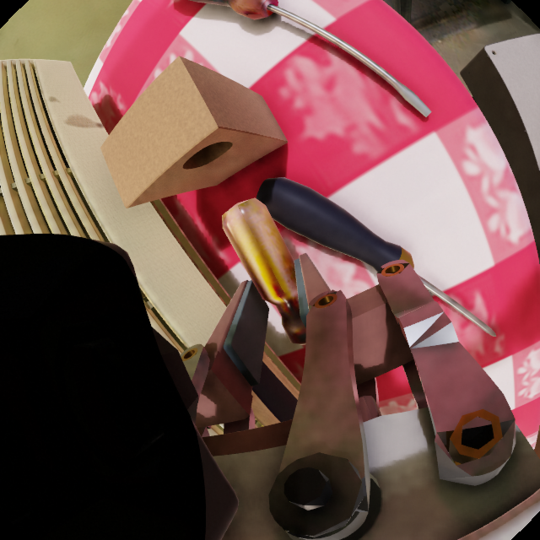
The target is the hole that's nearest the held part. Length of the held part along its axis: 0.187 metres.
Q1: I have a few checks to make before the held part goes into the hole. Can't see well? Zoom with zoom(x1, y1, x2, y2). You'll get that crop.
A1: zoom(120, 100, 390, 370)
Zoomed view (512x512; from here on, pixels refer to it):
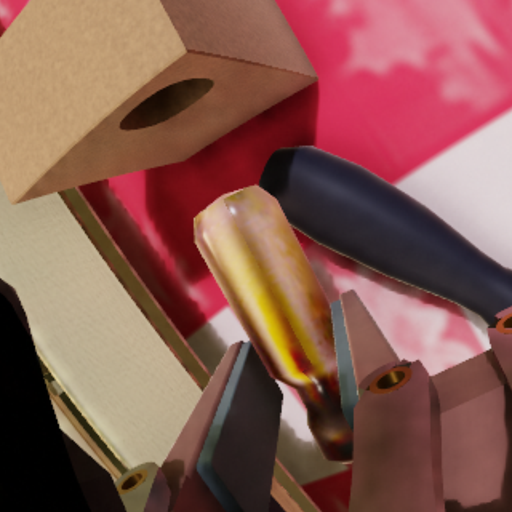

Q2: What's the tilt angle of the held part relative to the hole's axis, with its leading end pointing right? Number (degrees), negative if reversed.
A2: -1

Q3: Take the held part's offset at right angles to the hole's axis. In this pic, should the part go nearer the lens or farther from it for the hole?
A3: Nearer

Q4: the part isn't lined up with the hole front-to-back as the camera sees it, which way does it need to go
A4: forward, toward the camera

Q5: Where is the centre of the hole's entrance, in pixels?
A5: (167, 104)

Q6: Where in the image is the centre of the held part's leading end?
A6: (222, 195)

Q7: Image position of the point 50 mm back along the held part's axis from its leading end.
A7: (309, 356)

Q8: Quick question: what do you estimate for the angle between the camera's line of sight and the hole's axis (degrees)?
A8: 73°

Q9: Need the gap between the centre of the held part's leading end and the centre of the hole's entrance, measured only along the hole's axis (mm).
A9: 25.4 mm

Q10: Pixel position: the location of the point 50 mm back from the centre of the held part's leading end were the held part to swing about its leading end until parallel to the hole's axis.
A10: (305, 357)

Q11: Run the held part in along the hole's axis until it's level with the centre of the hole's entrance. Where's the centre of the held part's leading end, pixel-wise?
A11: (179, 113)
